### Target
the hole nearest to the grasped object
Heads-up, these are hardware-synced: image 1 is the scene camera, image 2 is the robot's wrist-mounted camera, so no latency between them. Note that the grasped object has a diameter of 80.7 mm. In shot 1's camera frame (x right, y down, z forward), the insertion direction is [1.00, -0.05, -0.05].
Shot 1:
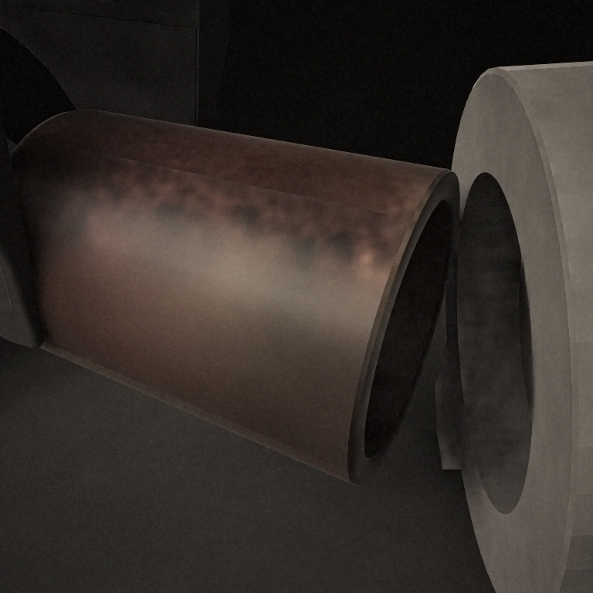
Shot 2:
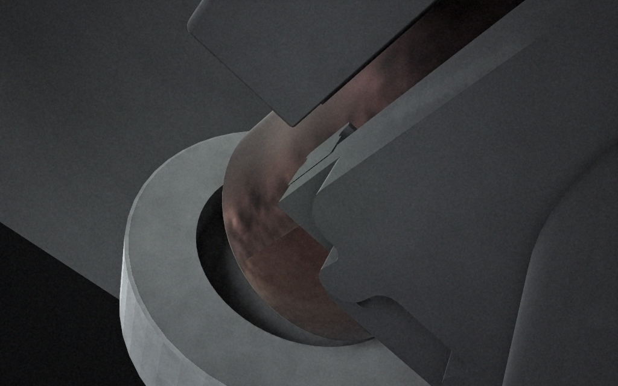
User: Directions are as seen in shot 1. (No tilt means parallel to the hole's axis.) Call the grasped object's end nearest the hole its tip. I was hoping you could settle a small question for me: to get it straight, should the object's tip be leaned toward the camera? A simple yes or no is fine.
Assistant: No
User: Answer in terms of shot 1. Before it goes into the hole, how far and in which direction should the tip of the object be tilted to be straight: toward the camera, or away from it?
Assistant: 15.6° away from the camera
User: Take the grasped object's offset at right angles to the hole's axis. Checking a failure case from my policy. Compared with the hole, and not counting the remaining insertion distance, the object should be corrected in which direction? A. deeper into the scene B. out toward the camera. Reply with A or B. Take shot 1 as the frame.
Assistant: B
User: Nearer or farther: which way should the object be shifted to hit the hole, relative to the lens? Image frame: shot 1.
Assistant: Nearer
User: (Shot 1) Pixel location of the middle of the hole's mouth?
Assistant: (486,340)
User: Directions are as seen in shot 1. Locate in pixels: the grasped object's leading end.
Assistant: (413,330)
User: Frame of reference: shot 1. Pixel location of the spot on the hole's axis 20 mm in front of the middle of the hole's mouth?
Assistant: (404,344)
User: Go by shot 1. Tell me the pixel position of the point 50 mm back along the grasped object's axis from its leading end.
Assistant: (237,278)
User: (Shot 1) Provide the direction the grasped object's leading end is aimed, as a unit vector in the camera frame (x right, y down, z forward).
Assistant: [0.91, 0.27, -0.32]
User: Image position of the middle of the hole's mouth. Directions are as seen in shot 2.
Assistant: (310,245)
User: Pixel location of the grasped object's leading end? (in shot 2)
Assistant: (330,220)
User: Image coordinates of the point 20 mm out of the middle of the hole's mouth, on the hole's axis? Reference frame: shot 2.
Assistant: (326,208)
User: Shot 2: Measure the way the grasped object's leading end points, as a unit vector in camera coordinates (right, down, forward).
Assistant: [-0.53, 0.38, 0.76]
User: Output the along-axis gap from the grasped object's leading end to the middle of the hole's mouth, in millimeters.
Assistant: 17.5 mm
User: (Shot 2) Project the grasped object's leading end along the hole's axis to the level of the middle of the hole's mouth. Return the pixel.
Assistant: (316,252)
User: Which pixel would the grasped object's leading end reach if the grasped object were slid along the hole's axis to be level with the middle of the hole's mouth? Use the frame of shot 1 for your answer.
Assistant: (484,327)
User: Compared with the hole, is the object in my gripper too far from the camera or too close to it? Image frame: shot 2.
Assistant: It's too close to the camera.
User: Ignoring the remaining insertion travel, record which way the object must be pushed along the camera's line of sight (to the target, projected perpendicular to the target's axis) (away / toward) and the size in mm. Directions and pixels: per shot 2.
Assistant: Away, 2.0 mm
